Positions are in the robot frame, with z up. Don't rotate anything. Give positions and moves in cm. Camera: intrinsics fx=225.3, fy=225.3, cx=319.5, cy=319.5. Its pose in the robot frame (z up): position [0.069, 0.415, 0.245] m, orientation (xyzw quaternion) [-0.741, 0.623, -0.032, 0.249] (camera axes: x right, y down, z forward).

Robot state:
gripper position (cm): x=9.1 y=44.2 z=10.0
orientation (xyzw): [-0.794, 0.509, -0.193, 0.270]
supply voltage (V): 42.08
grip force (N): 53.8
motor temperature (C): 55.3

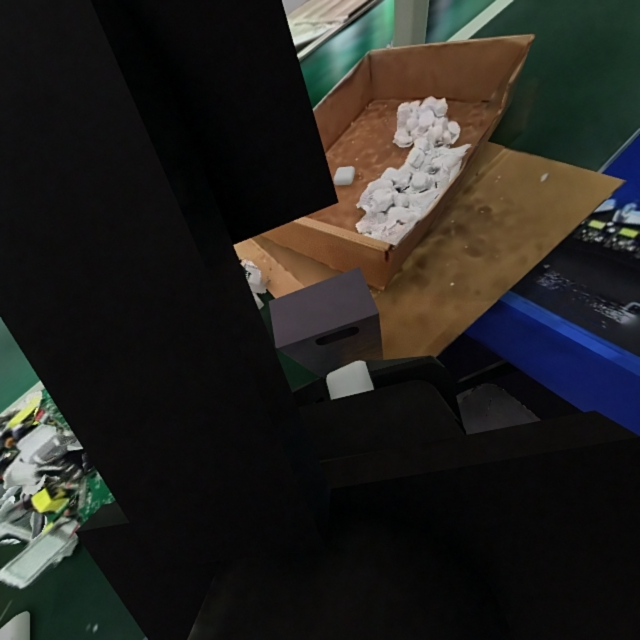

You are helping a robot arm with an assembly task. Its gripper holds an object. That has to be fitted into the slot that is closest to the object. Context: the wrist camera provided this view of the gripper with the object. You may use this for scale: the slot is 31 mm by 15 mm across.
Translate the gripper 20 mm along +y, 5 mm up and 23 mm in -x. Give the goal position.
x=6.8 y=46.2 z=10.5
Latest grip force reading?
53.8 N
